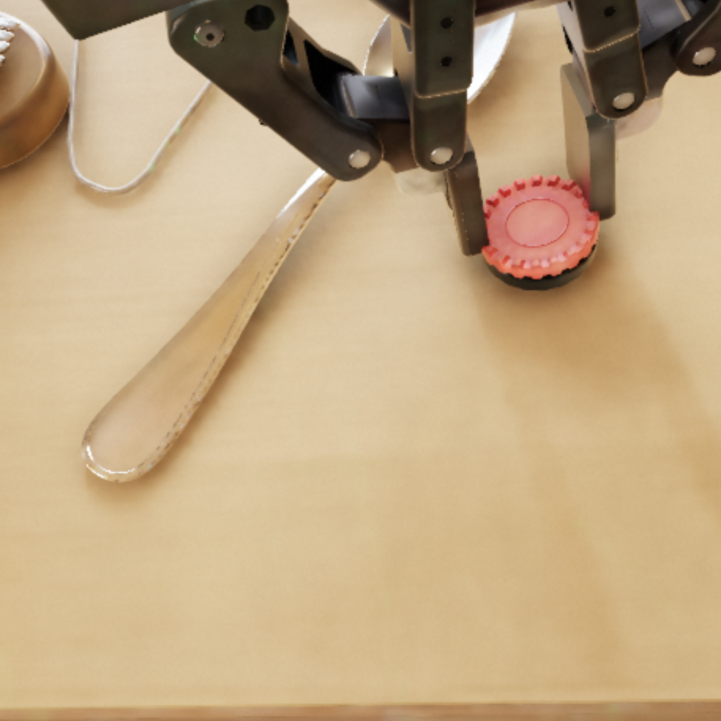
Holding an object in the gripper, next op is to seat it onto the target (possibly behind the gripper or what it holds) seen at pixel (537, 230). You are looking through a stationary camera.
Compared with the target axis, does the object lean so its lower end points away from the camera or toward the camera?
toward
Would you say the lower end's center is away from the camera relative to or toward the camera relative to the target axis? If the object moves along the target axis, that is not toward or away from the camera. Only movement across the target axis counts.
toward
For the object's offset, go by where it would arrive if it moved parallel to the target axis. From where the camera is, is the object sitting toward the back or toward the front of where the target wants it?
front
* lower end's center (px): (538, 232)
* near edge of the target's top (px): (536, 281)
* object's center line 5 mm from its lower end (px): (536, 219)
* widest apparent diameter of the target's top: 121 px
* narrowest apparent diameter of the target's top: 98 px
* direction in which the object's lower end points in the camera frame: [0.24, 0.53, 0.81]
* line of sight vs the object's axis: 41 degrees
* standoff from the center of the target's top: 0.3 cm
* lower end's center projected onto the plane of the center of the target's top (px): (537, 239)
